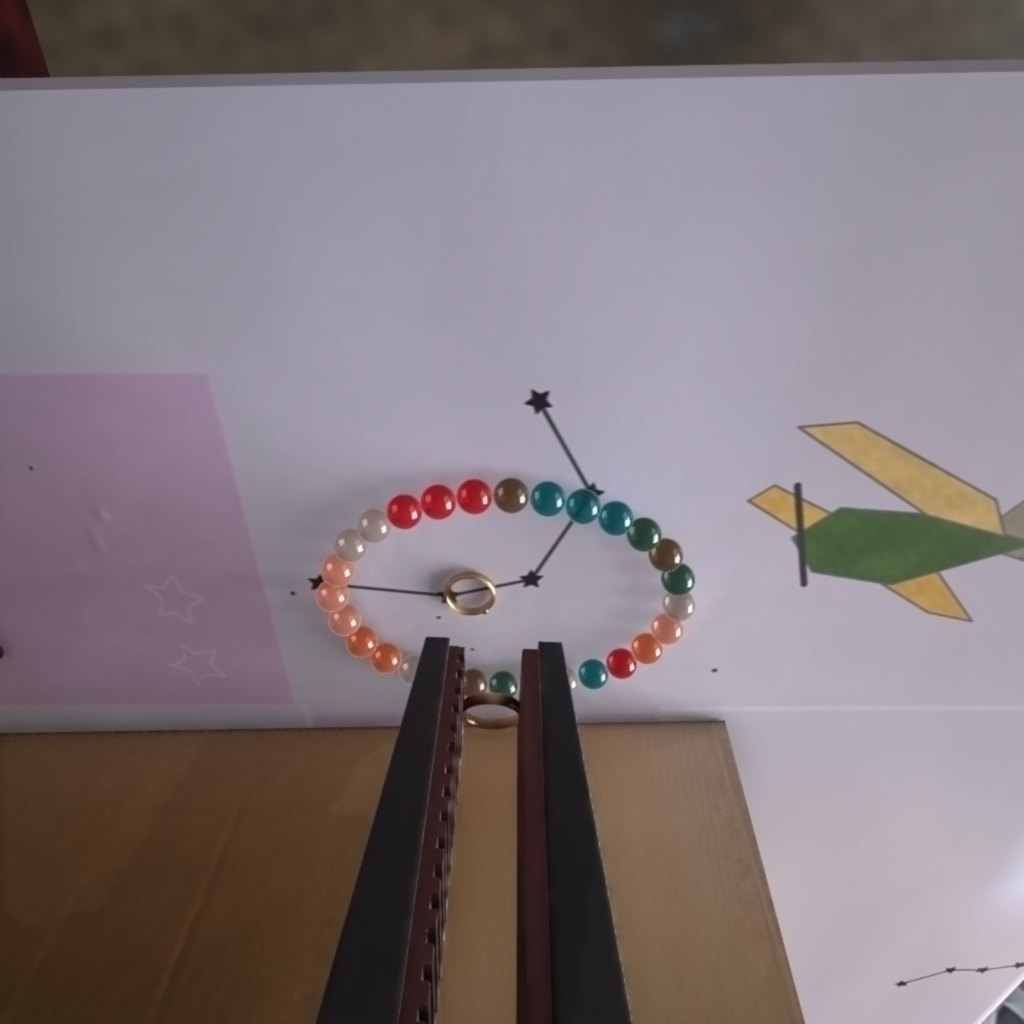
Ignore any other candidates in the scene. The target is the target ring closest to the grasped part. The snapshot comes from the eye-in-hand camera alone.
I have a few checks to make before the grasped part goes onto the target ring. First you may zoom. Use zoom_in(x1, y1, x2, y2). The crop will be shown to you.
zoom_in(350, 550, 620, 820)
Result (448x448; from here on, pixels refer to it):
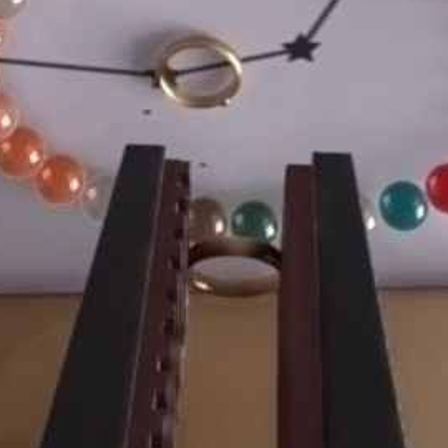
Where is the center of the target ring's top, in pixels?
[200, 79]
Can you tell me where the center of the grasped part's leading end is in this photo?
[231, 258]
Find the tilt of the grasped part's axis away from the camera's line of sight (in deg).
65 degrees
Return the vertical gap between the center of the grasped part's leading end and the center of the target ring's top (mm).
33 mm
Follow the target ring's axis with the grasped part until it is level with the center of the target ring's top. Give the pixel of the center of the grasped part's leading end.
[237, 81]
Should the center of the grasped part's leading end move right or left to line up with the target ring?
left
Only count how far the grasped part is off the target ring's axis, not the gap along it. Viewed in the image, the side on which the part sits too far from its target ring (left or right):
Right
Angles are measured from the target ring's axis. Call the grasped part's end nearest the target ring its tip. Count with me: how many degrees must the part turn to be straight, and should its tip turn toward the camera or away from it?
16 degrees, away from the camera.
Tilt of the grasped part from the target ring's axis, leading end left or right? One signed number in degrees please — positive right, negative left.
0
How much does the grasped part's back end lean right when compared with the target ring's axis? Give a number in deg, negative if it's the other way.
0
